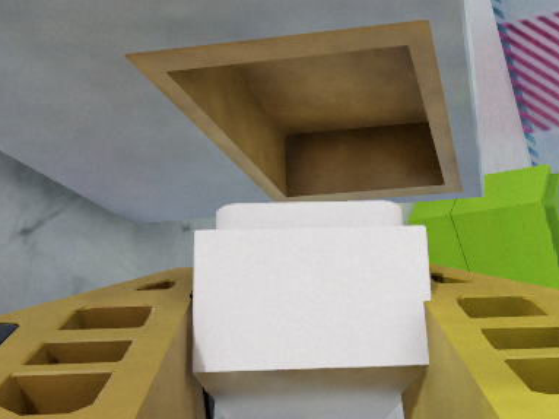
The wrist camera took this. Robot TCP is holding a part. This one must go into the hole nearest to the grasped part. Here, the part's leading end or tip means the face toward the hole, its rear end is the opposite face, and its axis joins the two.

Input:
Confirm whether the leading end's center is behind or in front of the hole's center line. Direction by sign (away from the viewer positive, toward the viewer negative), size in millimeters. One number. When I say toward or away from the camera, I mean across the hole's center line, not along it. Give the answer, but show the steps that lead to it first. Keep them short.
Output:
Leading end at (307, 261), hole at (332, 139)
Gap along the axis ≈ 21.2 mm
Pushed straight in, it lands at (305, 145)
Its miss has a component of 5.4 px away from the viewer
Scale that way ≈ 1.92 px/mm
Offset = 5.4 / 1.92 = 2.8 mm
Answer: 2.8
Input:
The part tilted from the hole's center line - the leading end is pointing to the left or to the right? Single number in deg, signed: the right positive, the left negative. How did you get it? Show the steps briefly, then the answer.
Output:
Leading end at (307, 261)
20 mm back along its center line: (310, 376)
If it were straight, that would be at (309, 377)
The difference has a component of 1.5 px to the right
At about 5.99 px/mm, that's 1.5 / 5.99 = 0.3 mm
Its rear end leans asin(0.3 / 20) = 1° that way, so its leading end points to the left
Answer: -1
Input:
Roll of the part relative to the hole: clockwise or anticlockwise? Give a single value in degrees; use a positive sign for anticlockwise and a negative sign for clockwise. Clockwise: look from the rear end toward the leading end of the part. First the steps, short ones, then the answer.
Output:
Across its leading end, its midline runs from (229, 263) to (383, 259)
Matched to the hole, that would run from (233, 268) to (383, 254)
So it's rolled about 14° clockwise
Answer: -14
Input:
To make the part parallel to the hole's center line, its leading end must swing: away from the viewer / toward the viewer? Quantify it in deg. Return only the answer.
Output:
toward, 5°
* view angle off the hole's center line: 70°
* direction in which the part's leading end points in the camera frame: [-0.04, -0.95, 0.31]
